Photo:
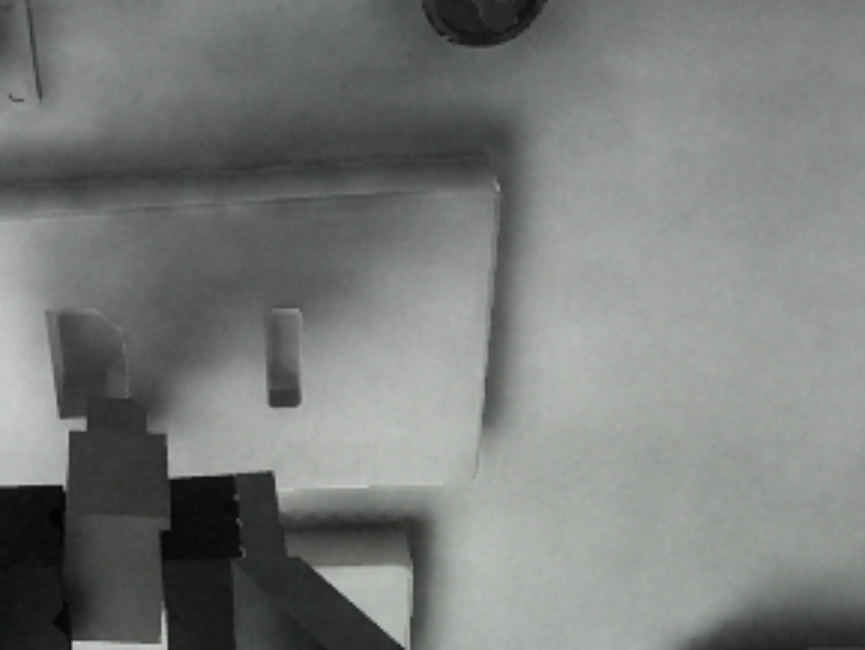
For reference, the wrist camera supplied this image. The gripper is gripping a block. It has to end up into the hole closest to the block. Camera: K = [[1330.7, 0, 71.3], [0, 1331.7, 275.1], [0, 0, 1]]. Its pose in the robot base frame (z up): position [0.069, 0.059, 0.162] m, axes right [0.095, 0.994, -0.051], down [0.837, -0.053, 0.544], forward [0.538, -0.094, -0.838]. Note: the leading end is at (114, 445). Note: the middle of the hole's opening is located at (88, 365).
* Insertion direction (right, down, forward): [0.05, -0.54, 0.84]
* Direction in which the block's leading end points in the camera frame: [0.03, -0.53, 0.85]
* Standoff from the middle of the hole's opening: 6.7 mm
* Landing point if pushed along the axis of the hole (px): (115, 414)
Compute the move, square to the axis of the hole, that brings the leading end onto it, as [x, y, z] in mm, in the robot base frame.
[-8.8, -3.1, 0.0]
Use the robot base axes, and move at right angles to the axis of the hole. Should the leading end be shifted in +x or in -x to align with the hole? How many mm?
-x, 8.8 mm
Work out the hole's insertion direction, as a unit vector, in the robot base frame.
[0.00, 0.00, -1.00]
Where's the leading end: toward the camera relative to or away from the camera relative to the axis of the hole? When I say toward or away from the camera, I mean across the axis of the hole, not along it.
Away
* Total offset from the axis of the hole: 9.4 mm
